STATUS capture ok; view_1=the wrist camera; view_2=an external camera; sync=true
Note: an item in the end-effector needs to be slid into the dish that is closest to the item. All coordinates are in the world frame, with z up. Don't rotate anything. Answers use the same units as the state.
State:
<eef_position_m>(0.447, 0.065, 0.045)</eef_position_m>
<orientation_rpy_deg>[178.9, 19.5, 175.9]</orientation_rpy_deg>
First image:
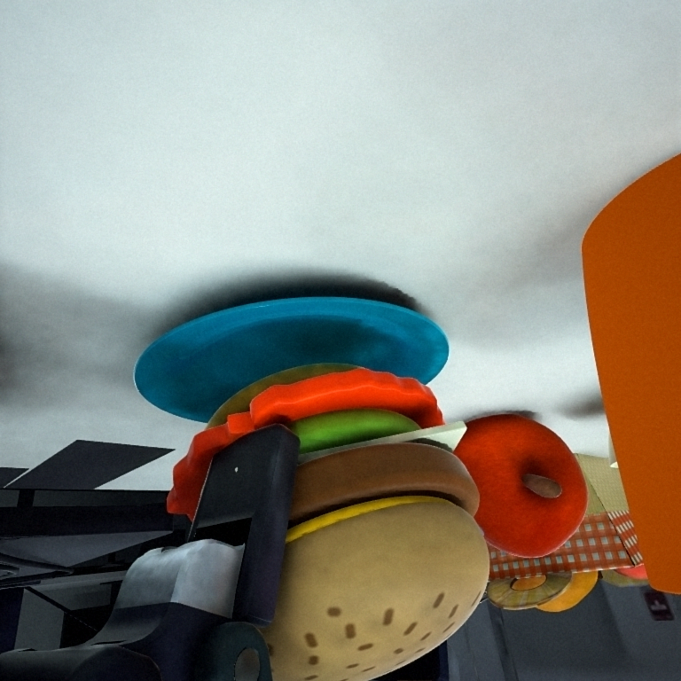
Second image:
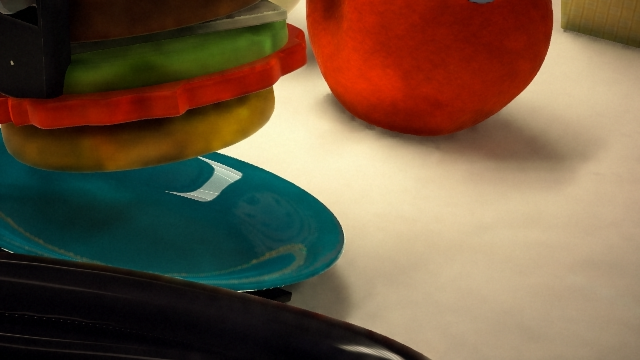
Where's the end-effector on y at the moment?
0.065
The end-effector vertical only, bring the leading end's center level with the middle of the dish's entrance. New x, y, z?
(0.447, 0.065, 0.030)
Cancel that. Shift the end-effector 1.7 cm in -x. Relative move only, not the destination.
(-0.017, 0.000, 0.000)
